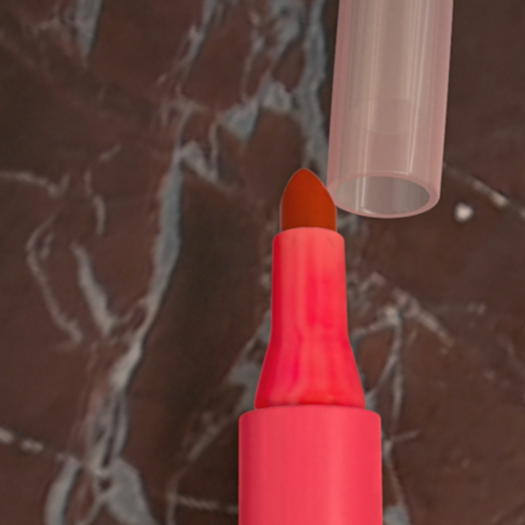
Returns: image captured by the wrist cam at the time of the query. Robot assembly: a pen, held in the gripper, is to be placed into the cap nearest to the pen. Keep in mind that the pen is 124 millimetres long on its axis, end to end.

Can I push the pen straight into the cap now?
No. Swing the pen's back end 5° left, pivoting on its leading end. Shift the pen 9 mm right and 16 mm farther from the camera. Then slide it straight in.
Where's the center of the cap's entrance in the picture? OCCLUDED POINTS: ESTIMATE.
[382, 196]
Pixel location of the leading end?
[307, 177]
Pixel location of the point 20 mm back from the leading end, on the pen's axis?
[309, 359]
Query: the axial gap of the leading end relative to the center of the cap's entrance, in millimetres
5
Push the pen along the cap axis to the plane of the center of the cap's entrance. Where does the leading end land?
[311, 129]
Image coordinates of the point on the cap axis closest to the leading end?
[379, 237]
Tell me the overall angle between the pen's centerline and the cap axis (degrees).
5
